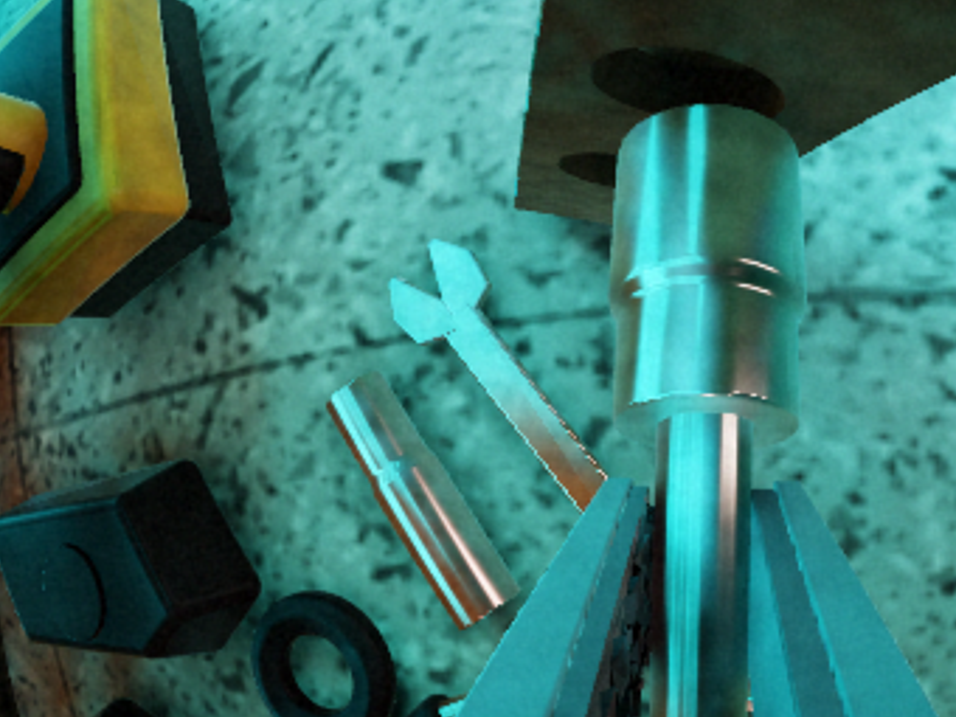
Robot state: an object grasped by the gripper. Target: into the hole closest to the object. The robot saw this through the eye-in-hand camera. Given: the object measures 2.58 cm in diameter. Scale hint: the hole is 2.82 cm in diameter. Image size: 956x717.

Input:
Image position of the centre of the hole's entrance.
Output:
(687, 88)
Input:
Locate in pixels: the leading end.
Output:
(708, 159)
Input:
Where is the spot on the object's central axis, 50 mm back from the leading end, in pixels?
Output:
(705, 489)
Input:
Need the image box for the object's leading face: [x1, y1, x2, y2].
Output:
[618, 101, 798, 208]
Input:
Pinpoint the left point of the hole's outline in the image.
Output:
(589, 75)
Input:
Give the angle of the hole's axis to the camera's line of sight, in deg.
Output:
67.6°
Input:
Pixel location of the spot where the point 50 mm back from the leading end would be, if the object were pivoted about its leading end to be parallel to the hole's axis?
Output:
(649, 490)
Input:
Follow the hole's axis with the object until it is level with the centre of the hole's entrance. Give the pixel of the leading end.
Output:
(719, 100)
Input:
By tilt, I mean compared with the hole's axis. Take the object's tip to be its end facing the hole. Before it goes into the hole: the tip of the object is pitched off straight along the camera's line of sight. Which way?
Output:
Away from the lens
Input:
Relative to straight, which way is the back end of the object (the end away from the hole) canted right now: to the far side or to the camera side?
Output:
Camera side
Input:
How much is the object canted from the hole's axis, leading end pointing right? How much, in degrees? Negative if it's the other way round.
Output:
-7.3
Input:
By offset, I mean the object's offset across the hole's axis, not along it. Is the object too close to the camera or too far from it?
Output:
Too far
